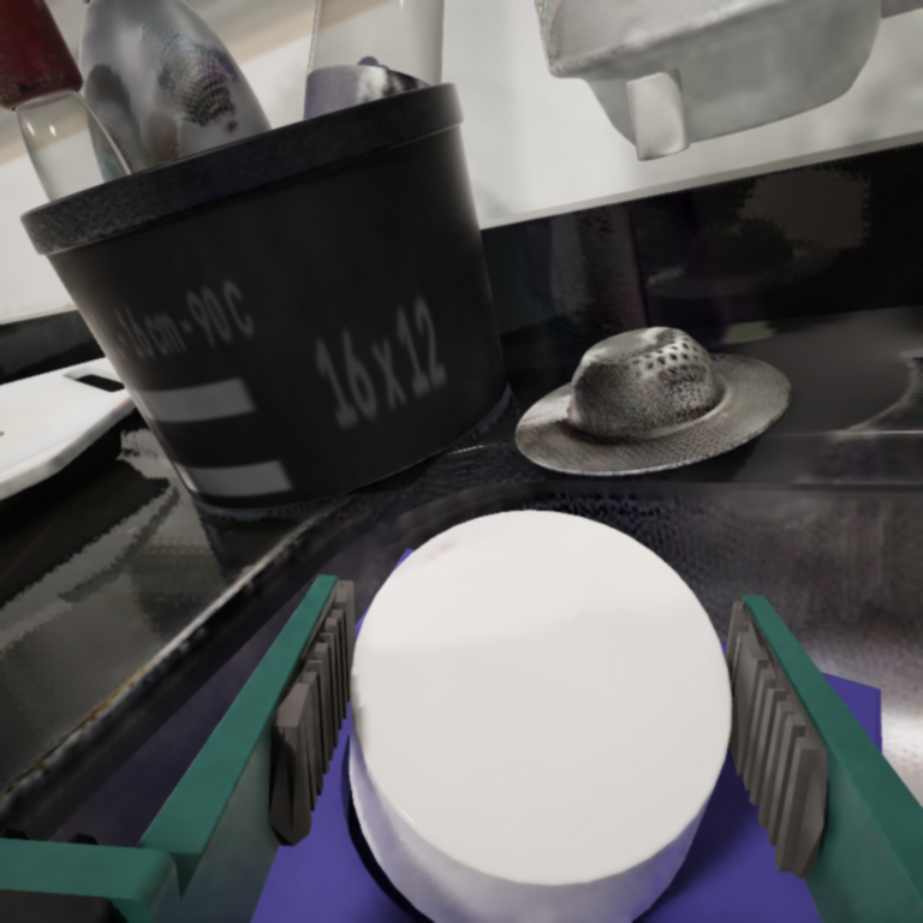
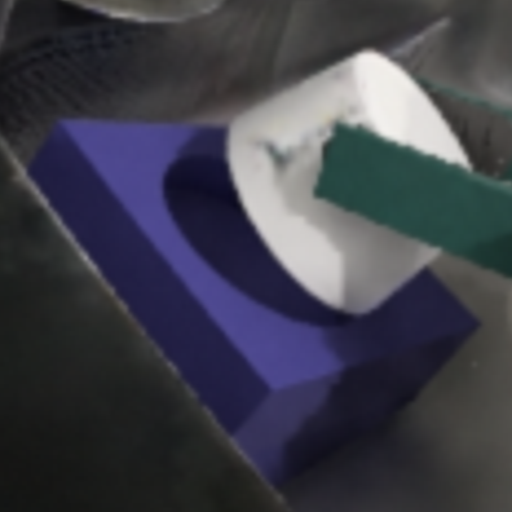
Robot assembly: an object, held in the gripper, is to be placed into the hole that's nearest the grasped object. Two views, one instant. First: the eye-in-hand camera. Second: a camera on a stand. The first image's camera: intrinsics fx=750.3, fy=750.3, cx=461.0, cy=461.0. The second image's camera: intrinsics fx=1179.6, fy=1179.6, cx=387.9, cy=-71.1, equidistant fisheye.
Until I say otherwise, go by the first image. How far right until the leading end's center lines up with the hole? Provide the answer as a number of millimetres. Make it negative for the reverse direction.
-3.4
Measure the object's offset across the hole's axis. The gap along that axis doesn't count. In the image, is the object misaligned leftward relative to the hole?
No
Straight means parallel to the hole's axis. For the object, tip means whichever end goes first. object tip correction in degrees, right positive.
2
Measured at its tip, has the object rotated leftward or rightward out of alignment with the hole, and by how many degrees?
Leftward, 2°
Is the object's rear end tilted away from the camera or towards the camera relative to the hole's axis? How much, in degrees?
Towards, 16°
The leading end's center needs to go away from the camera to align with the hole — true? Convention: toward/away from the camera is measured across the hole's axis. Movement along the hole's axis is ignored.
Yes
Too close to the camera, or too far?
Too close.
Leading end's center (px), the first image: [524, 745]
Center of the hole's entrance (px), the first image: [509, 762]
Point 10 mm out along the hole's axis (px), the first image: [510, 740]
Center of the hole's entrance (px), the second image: [266, 237]
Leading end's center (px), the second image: [306, 211]
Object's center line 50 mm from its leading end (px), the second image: [420, 135]
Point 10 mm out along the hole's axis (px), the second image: [282, 217]
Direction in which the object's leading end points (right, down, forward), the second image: [-0.78, 0.58, 0.22]
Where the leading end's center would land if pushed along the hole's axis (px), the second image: [280, 244]
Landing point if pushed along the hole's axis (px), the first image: [521, 781]
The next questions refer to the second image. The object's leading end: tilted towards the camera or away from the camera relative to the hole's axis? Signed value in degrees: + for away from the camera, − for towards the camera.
1
